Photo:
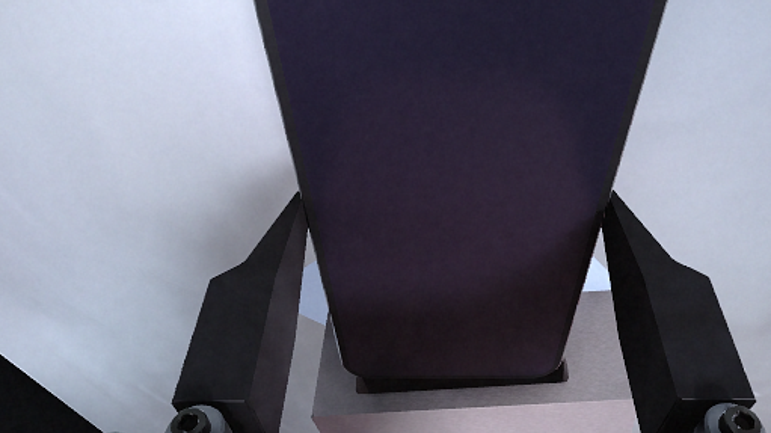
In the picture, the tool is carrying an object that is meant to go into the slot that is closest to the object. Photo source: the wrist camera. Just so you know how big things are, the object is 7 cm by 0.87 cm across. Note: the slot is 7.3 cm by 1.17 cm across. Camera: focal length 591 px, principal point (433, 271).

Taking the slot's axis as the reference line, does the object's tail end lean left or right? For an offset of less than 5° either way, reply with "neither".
Right
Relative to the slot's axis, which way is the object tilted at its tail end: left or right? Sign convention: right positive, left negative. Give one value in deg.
7
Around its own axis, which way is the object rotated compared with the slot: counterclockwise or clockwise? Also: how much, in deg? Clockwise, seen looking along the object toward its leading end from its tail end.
0°
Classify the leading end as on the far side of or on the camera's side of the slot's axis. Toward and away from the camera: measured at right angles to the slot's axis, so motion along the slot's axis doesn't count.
Camera's side
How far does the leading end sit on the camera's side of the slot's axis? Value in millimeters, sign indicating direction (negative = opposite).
2
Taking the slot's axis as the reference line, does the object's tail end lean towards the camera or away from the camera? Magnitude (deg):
Towards, 2°
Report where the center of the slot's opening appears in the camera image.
(459, 373)
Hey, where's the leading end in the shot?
(450, 369)
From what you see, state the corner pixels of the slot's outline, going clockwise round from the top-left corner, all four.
(357, 365), (565, 352), (570, 382), (354, 394)
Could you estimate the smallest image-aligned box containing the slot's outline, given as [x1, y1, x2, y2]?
[354, 352, 570, 394]
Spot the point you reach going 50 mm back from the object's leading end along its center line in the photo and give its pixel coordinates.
(452, 272)
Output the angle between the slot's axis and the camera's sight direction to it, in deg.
31°
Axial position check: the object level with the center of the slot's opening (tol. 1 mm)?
No
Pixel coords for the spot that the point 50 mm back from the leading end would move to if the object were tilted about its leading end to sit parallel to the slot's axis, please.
(429, 271)
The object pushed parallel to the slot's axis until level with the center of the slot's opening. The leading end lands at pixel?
(453, 381)
